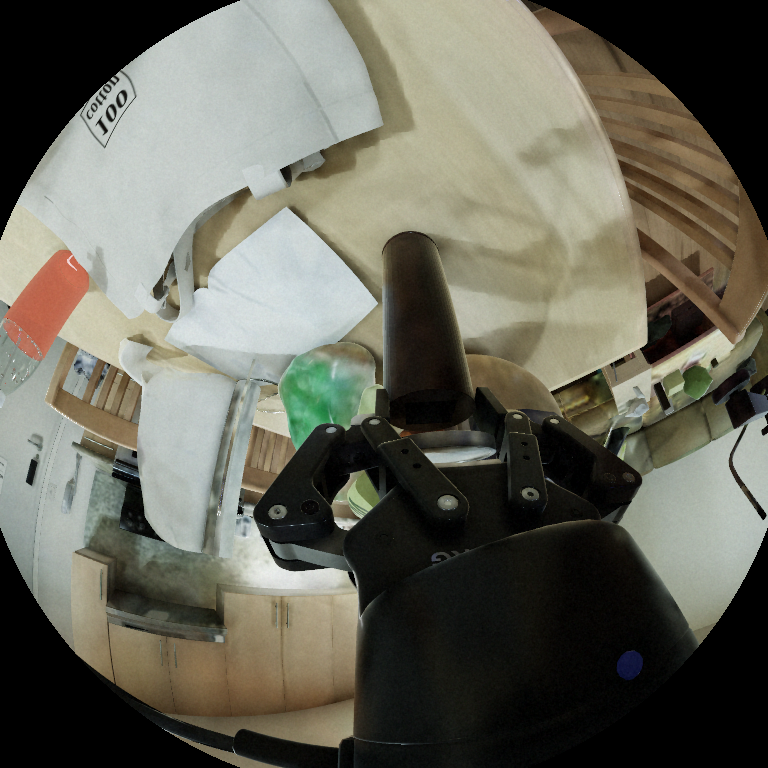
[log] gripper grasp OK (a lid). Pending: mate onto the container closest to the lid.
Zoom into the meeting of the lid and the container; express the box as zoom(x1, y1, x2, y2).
zoom(310, 310, 520, 520)
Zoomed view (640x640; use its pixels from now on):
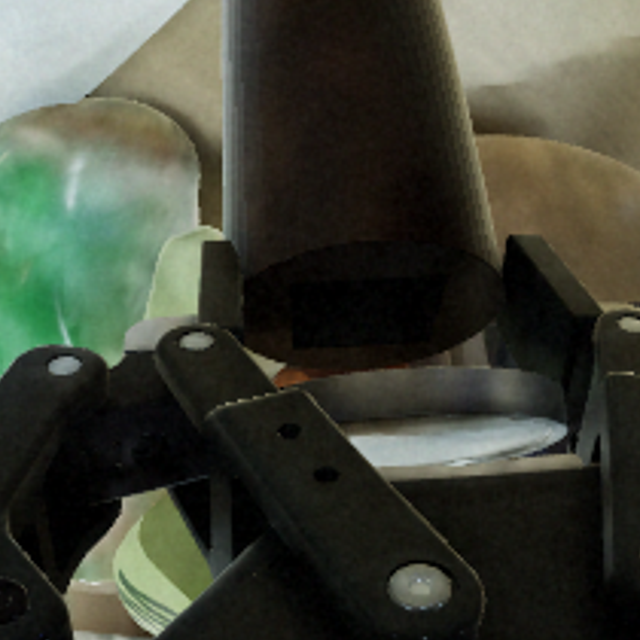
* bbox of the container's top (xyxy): [222, 239, 505, 371]
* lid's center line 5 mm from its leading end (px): (400,439)
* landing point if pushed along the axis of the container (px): (386,289)
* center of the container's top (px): (365,314)
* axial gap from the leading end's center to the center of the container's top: 23 mm
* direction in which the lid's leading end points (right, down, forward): [0.00, -0.91, 0.42]
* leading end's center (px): (399,410)
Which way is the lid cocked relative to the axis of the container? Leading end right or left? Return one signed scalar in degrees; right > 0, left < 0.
+2
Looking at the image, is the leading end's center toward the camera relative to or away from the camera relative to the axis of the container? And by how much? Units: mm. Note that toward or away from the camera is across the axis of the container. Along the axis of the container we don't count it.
toward, 9 mm
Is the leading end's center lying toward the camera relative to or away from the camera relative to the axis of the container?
toward
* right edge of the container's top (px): (506,298)
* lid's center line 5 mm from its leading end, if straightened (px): (401,438)
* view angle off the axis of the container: 64°
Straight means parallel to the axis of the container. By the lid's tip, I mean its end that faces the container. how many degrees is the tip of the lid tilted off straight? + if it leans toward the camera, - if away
+8°
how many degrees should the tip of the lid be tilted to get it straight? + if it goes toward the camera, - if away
-8°
